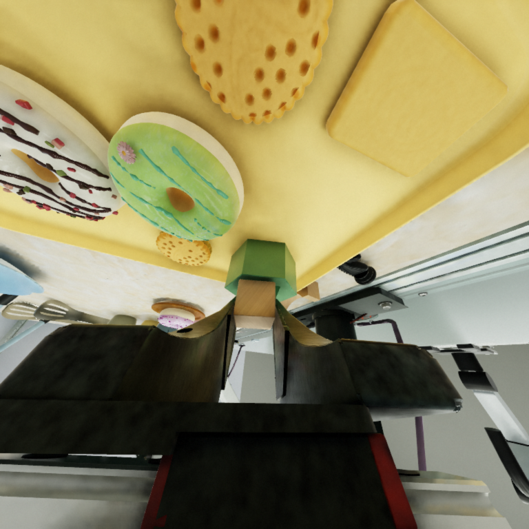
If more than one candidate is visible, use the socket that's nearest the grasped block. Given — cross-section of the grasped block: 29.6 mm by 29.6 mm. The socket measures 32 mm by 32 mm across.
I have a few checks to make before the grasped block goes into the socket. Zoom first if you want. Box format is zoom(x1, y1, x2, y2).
zoom(200, 250, 310, 360)
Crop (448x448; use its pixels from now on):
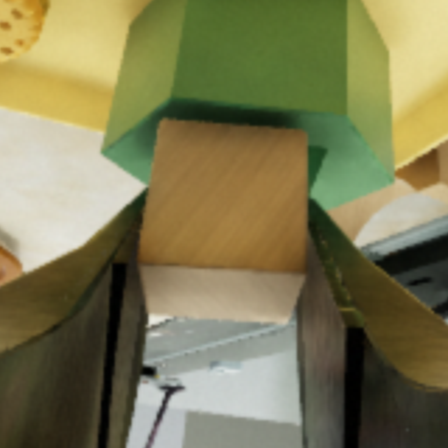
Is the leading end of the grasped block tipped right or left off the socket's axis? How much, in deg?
1° left
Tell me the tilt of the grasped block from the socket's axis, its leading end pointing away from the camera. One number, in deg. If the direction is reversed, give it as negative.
5
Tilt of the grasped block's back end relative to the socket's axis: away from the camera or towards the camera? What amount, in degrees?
5° towards
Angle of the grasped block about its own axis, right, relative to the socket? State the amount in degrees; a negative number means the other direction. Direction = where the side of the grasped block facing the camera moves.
-1
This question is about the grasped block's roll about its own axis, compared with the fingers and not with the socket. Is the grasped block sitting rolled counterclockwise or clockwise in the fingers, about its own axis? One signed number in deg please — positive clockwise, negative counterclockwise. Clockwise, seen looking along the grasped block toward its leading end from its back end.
1
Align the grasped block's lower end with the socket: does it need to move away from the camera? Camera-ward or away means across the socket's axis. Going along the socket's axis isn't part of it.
Yes
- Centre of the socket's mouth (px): (248, 170)
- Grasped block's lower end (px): (230, 159)
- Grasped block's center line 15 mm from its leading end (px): (225, 224)
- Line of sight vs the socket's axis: 66°
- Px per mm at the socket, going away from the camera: 1.7
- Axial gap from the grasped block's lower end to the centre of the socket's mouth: 2.7 mm
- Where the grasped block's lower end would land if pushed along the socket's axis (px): (232, 147)
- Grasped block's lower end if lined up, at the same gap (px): (247, 181)
